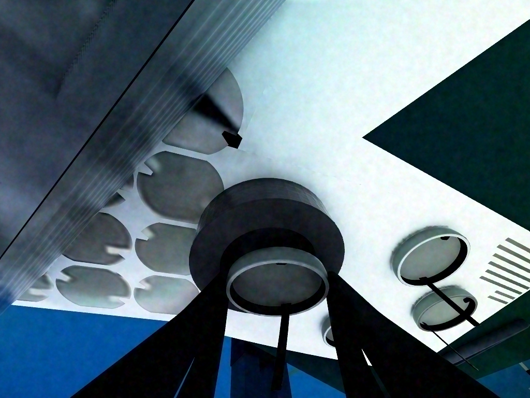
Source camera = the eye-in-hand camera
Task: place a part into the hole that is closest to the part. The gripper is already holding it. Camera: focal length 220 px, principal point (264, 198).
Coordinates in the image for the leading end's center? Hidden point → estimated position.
(276, 275)
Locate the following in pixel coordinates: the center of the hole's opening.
(268, 266)
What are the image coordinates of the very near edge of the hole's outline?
(262, 228)
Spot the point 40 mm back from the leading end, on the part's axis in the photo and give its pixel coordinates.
(282, 376)
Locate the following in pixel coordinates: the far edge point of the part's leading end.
(280, 299)
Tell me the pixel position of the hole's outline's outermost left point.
(220, 274)
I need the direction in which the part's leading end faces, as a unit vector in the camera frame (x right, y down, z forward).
[-0.01, -0.60, 0.80]
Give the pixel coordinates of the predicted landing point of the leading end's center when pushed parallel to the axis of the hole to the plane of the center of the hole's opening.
(274, 266)
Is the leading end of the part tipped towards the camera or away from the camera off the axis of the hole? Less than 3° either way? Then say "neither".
towards
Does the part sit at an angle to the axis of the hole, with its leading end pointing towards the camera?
yes
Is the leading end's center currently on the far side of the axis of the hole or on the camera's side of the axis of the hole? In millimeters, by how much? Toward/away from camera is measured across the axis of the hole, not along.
0 mm
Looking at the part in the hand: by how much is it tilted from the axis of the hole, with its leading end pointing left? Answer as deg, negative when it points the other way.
-5
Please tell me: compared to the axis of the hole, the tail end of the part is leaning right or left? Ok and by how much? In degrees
left, 5°
